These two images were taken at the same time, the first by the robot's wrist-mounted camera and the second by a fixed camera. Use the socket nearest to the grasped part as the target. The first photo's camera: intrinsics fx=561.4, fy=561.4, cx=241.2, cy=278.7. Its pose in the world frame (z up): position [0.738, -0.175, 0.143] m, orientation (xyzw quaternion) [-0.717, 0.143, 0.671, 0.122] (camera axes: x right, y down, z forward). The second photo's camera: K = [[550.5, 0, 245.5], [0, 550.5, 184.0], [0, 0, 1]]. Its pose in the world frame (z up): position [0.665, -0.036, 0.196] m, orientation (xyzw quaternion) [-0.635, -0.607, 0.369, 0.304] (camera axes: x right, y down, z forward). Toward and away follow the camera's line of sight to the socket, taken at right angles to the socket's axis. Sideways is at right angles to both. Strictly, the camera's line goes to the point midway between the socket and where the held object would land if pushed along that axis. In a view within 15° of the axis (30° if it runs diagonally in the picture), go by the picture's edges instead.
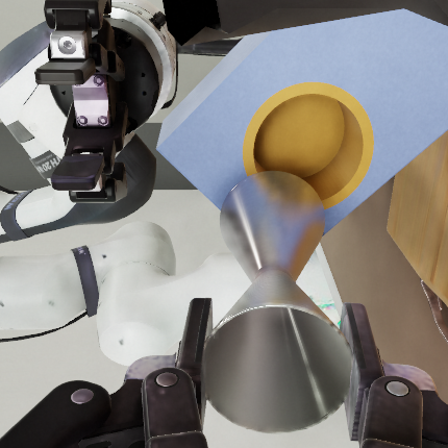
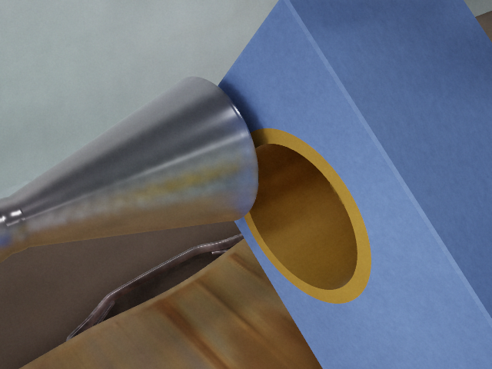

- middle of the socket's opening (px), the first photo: (308, 151)
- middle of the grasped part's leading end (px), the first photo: (272, 221)
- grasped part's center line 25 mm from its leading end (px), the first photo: (272, 243)
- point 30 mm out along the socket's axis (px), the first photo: (321, 171)
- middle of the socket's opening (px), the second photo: (294, 218)
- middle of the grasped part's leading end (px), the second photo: (208, 150)
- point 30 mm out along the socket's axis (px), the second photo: (216, 266)
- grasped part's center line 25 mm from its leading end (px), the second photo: (141, 175)
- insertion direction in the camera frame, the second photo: [0.76, -0.41, 0.49]
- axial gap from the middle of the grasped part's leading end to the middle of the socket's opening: 7.5 mm
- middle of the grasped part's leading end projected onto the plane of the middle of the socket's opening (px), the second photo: (227, 141)
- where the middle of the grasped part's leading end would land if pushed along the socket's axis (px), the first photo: (270, 215)
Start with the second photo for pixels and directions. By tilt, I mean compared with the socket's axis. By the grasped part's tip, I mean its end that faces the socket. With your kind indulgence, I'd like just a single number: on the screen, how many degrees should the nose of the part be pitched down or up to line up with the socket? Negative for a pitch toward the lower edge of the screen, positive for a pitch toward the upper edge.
+3.7°
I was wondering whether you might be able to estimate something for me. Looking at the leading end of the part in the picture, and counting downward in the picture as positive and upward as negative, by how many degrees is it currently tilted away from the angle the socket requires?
+3.7°
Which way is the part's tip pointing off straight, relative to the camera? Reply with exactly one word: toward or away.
away
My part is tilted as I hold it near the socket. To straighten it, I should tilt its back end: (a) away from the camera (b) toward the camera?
a
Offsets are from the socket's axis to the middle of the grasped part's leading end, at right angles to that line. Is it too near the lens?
No
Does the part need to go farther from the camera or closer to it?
Closer to the camera, by 13.8 mm.
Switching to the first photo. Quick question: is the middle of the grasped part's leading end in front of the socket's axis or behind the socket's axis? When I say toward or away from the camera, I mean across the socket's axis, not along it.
behind
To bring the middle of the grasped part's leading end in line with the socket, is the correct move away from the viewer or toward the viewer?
toward
